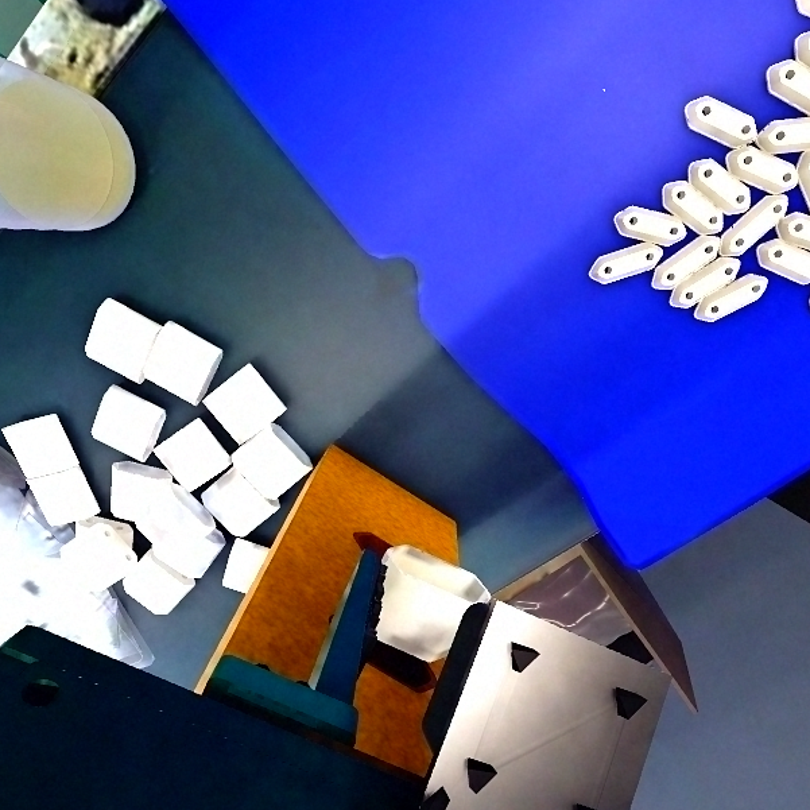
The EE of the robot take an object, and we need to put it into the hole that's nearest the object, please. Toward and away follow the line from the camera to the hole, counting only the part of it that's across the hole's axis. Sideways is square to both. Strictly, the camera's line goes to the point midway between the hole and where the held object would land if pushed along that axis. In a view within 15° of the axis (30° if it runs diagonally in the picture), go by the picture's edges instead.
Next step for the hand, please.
Tilt the object's tail end 4° right and 13° away from the camera, pivoting on its leading end. Then guide it straight in.
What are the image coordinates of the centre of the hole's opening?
(384, 651)
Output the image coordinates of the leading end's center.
(399, 633)
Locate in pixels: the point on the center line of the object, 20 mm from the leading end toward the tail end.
(424, 596)
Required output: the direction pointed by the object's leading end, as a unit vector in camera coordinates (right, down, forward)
[-0.37, 0.77, 0.52]
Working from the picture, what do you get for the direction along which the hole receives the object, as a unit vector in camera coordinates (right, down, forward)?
[-0.53, 0.77, 0.34]
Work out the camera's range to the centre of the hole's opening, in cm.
20.5 cm
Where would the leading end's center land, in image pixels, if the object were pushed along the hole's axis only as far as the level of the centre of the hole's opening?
(384, 651)
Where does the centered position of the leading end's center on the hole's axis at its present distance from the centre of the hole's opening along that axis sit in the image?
(399, 632)
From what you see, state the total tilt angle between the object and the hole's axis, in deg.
14
